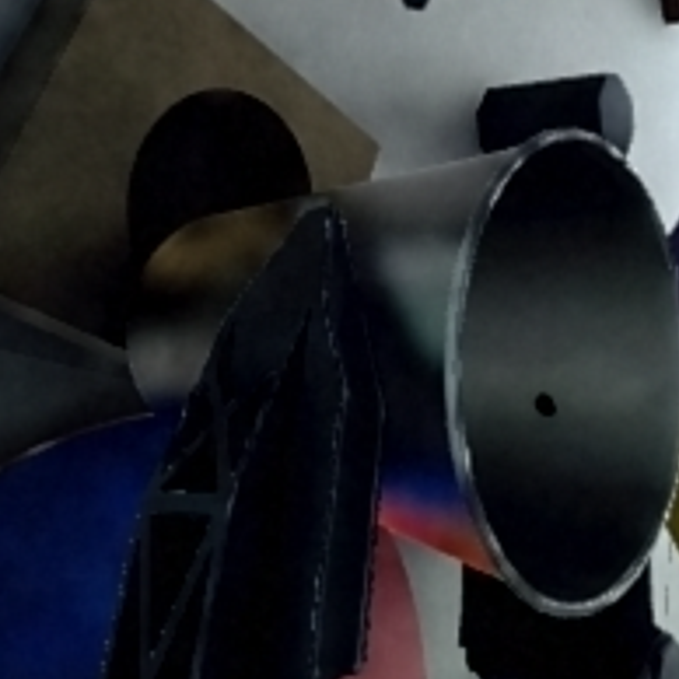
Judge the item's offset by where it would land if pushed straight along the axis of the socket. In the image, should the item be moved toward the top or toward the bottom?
Top
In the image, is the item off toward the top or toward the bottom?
Bottom
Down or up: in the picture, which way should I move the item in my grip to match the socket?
up
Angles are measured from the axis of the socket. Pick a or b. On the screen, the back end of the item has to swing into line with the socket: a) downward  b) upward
a
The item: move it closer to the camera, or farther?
Farther
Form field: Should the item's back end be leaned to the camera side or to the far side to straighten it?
The back end should be leaned 3° to the far side.
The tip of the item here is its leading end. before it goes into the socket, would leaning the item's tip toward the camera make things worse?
no
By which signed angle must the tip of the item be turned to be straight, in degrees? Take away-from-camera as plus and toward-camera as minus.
-3°
